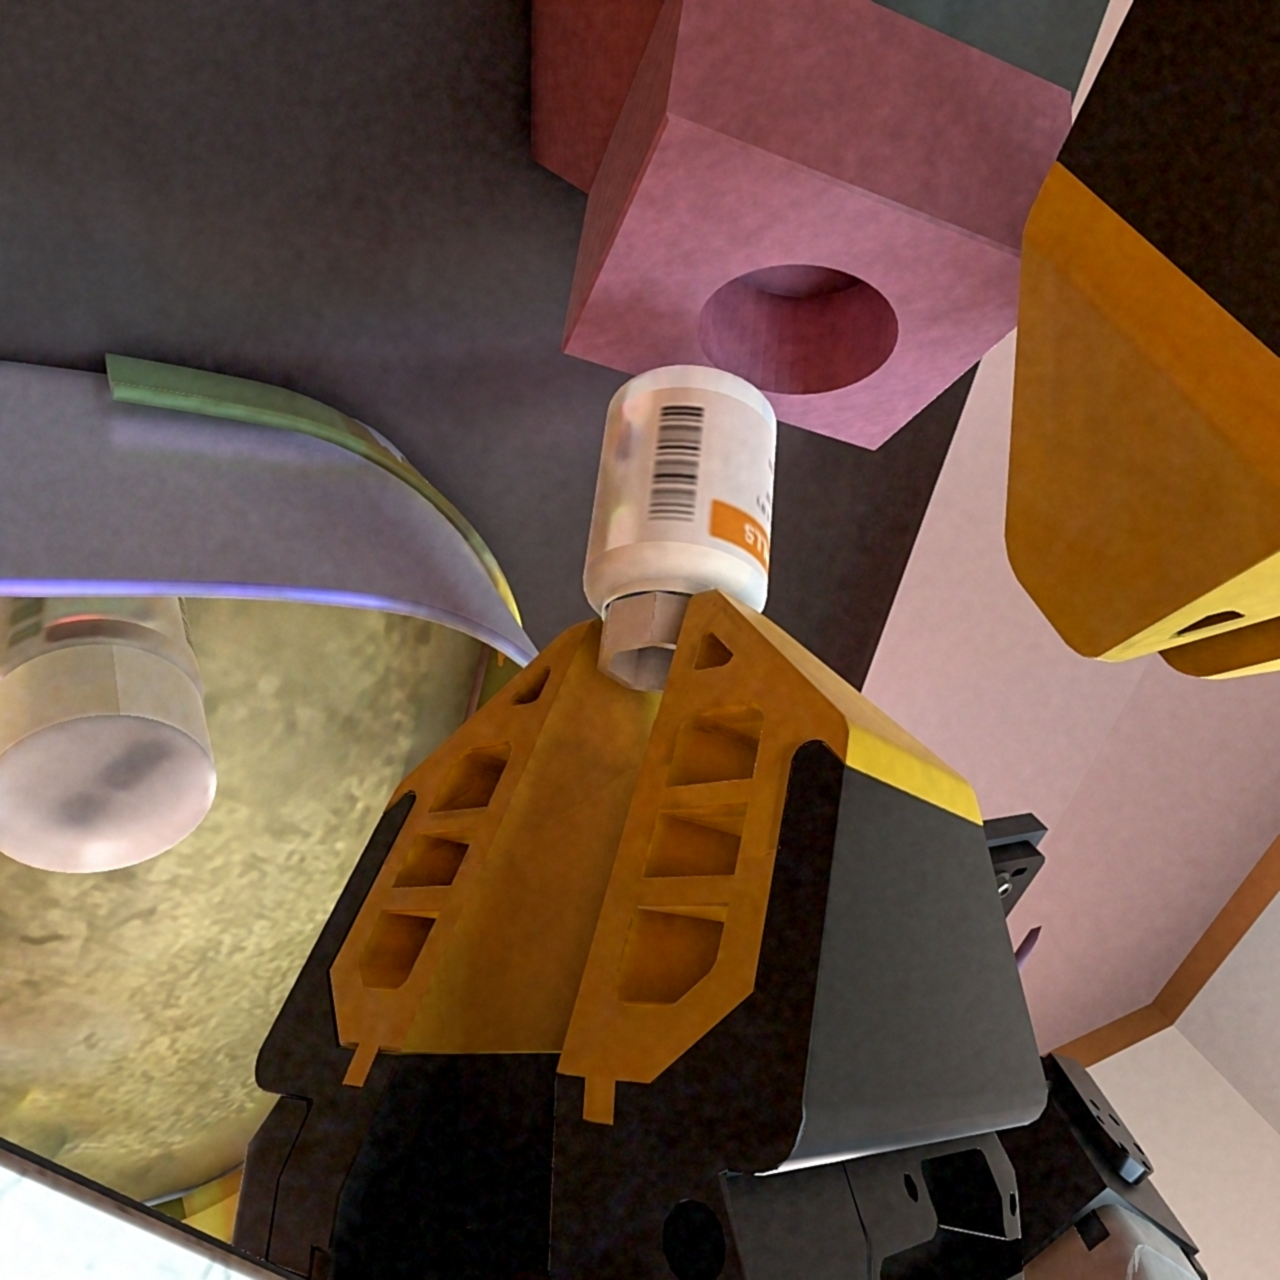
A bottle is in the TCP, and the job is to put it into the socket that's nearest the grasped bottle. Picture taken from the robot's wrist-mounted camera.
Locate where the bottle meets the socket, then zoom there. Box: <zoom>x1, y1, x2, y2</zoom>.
<zoom>380, 140, 1090, 850</zoom>
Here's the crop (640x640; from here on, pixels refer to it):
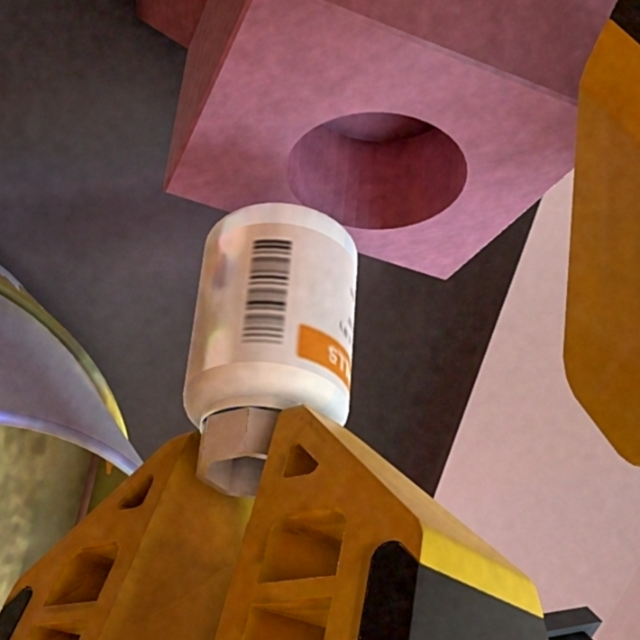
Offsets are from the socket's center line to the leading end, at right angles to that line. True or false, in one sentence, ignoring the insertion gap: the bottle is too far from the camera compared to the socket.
True, it is too far from the camera.
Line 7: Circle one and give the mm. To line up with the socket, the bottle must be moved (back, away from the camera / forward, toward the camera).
Forward, toward the camera, 1.5 mm
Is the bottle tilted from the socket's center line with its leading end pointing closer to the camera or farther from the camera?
farther
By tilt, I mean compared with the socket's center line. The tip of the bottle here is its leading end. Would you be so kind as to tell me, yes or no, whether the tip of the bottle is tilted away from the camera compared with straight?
Yes
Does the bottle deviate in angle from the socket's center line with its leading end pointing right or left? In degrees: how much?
1.2° left
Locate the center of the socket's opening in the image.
(374, 176)
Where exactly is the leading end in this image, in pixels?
(281, 250)
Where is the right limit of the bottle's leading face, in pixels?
(357, 255)
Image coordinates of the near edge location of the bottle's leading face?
(282, 198)
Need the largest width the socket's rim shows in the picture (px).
182
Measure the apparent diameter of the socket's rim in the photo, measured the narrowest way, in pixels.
117
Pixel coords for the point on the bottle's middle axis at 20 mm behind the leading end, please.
(270, 351)
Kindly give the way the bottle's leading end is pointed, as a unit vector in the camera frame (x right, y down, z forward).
[0.11, -0.91, 0.41]
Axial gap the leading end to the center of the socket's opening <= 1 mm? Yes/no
no
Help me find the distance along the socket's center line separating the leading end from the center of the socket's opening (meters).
0.0154
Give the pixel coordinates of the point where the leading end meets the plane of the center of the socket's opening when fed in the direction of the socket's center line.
(290, 175)
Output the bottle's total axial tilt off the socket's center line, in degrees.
3.9
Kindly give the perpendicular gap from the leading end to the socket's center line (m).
0.0146
